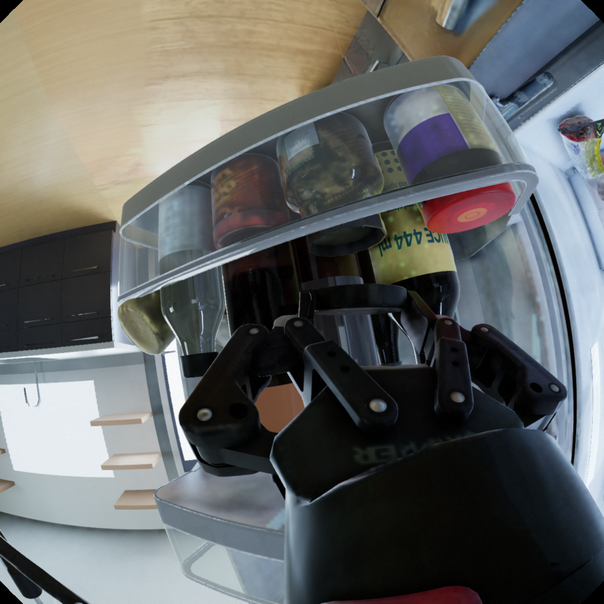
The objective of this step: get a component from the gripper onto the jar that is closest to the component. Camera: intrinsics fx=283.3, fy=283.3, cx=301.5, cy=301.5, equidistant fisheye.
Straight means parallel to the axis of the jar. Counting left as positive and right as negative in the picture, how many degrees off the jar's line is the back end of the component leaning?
8.8°

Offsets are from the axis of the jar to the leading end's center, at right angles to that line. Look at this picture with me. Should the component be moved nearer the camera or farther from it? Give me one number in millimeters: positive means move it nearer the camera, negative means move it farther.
-5.4 mm

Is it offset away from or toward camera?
Toward

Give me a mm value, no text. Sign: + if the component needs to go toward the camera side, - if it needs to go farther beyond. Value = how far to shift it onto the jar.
-5.4
